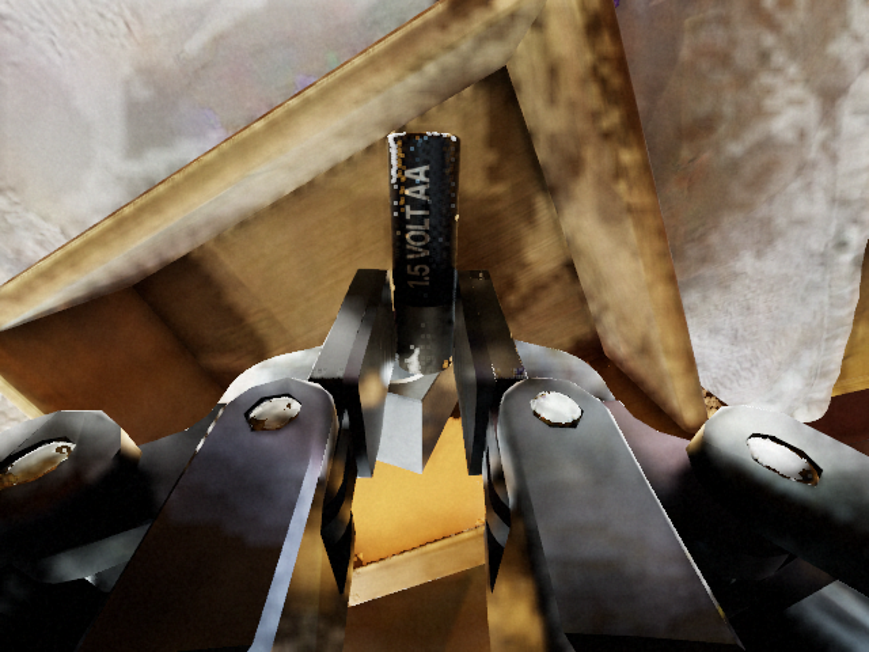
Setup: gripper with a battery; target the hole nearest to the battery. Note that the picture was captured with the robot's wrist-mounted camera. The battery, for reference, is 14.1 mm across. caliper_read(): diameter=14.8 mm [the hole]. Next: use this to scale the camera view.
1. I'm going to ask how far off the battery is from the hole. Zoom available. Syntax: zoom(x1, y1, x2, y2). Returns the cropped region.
zoom(240, 140, 550, 450)
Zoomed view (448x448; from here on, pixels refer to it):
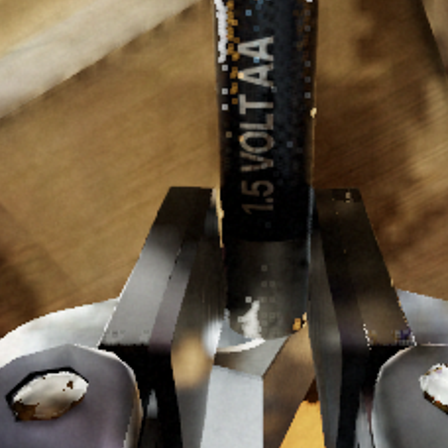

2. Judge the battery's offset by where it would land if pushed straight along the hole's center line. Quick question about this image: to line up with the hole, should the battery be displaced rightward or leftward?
It should be displaced leftward.

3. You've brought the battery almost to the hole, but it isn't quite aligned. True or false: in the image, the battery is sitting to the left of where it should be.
False

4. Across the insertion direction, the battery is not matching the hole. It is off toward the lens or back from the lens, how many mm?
Toward the lens, 5 mm.

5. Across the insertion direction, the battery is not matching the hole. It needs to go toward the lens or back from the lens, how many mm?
Back from the lens, 5 mm.

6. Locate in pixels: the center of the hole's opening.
x=226, y=323

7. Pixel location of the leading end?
x=266, y=325

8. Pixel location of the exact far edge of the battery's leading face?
x=265, y=306

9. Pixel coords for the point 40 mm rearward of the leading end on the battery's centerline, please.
x=265, y=79

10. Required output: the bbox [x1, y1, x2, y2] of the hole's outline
[185, 303, 266, 347]

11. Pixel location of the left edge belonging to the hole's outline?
x=185, y=324

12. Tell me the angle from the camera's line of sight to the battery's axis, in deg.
59°

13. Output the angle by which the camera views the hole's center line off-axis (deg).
58°

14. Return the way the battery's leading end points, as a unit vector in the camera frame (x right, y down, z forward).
[-0.01, 0.91, 0.42]

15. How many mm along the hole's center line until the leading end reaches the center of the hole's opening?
2 mm

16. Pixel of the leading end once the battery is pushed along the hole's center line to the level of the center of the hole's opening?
x=266, y=336

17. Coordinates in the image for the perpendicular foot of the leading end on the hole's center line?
x=226, y=312

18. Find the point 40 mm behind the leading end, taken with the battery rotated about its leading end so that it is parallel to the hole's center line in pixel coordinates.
x=268, y=79
